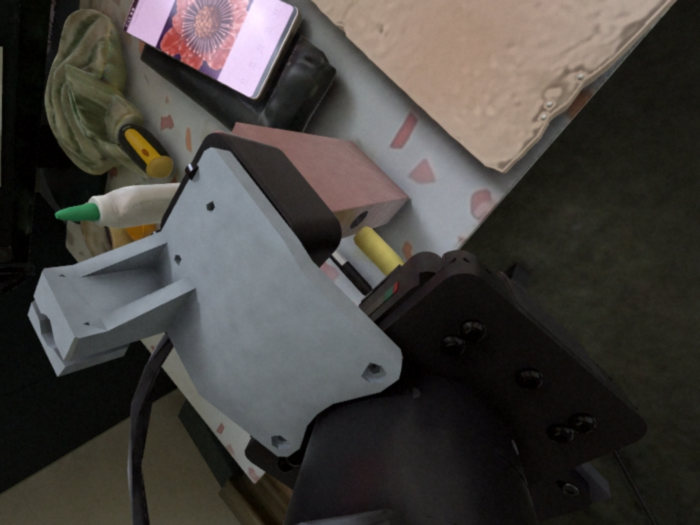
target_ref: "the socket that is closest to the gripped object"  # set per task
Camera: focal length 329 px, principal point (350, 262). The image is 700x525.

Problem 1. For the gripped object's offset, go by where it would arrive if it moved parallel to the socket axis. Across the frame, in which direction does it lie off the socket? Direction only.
left
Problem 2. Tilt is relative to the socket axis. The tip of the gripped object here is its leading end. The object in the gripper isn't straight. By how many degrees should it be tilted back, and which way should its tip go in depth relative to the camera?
4.6°, tip away from the camera
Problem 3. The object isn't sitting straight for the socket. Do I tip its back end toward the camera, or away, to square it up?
Toward
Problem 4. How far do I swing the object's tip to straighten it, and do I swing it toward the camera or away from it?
4.6°, away from the camera
